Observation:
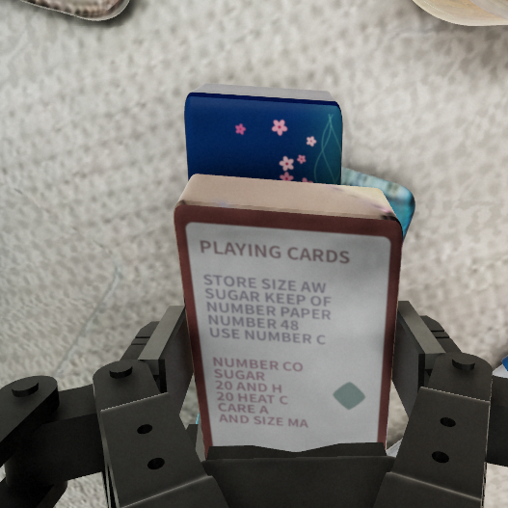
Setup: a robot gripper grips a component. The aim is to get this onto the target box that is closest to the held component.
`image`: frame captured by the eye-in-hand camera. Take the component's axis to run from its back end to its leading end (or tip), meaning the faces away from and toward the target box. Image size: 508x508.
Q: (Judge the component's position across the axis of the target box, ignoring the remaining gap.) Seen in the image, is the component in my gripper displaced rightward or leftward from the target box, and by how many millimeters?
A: Rightward, 8.6 mm
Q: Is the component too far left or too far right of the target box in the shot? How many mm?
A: Right, 8.6 mm
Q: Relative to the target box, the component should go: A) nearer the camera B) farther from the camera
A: B
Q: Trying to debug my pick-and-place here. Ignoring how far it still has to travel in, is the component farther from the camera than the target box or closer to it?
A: Closer
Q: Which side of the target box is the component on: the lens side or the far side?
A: the lens side
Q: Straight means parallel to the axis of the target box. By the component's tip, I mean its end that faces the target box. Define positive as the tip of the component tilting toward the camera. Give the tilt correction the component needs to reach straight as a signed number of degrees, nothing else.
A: -2
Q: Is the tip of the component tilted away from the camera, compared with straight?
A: No
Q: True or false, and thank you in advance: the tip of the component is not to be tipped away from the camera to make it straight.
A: False
